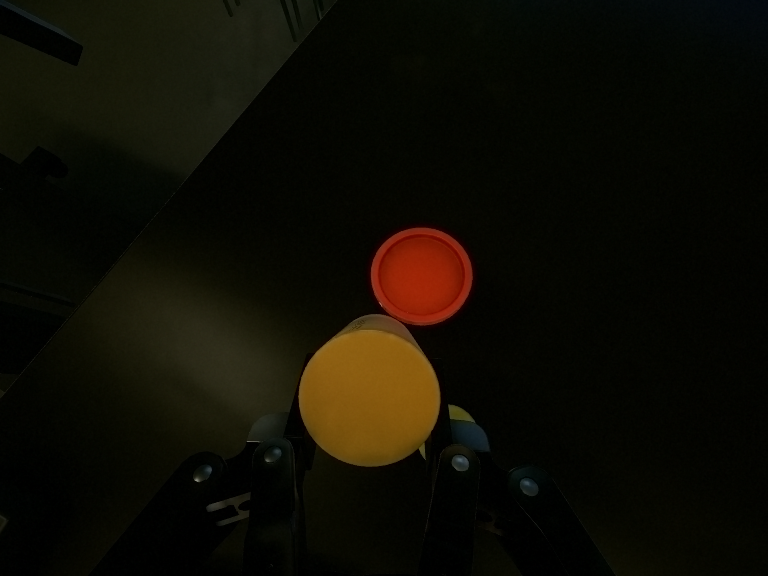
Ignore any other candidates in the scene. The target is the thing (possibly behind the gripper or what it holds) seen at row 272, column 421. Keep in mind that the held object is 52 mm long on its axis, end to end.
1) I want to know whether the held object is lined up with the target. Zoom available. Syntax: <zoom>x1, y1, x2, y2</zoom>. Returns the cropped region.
<zoom>120, 160, 530, 570</zoom>
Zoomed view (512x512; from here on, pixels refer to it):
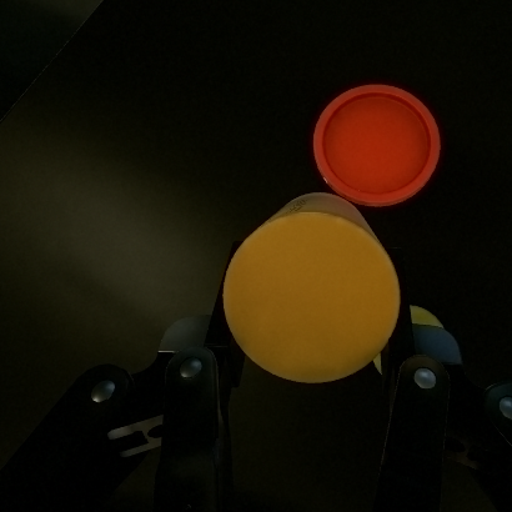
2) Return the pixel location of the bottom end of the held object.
(319, 241)
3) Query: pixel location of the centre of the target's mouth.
(376, 140)
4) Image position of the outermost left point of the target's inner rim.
(322, 141)
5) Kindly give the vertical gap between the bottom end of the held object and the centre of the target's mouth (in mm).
11.5
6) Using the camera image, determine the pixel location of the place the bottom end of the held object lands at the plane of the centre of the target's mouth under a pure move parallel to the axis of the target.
(321, 245)
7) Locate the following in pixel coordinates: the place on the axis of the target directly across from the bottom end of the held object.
(377, 131)
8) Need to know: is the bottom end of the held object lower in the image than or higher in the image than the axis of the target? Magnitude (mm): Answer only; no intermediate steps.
43.8 mm lower
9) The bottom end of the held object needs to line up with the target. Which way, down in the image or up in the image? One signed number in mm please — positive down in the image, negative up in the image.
-43.8
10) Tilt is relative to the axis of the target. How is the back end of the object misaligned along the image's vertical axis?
Tilted down
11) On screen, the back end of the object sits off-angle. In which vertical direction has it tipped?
Down
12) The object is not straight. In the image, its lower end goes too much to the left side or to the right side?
left
